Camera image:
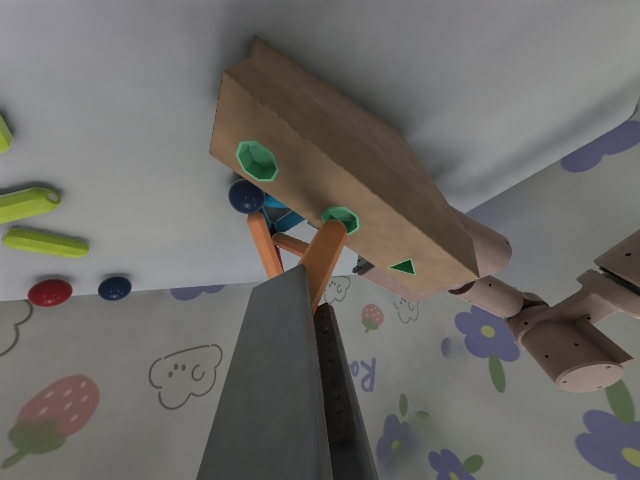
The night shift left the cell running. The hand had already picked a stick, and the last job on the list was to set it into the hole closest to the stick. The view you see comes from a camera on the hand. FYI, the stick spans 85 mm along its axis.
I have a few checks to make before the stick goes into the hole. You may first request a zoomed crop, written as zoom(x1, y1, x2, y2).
zoom(260, 170, 400, 310)
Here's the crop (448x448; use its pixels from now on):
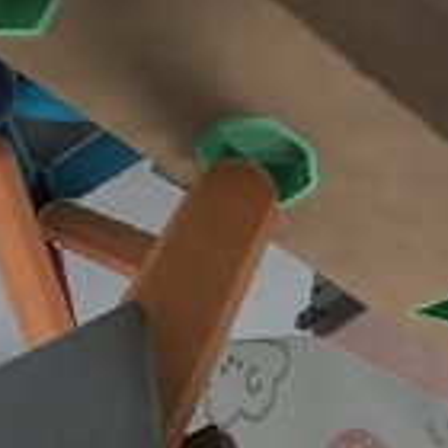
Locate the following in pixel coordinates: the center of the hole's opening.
(256, 164)
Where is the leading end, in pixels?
(246, 180)
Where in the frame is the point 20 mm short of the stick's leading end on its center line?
(212, 245)
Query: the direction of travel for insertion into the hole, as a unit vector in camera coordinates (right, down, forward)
[0.29, -0.75, 0.60]
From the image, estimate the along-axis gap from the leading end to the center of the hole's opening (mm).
2.7 mm
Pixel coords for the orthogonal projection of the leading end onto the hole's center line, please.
(252, 174)
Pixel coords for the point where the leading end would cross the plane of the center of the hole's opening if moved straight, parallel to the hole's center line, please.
(249, 170)
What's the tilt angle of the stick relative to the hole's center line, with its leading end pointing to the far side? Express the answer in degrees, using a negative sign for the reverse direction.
+7
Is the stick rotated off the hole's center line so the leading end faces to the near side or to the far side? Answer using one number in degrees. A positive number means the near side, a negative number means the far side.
-7
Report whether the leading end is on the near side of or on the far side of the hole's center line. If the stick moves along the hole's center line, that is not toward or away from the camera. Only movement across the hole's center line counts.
far side
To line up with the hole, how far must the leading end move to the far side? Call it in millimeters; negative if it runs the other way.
-2.3
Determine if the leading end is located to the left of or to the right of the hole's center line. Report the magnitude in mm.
left, 0.9 mm
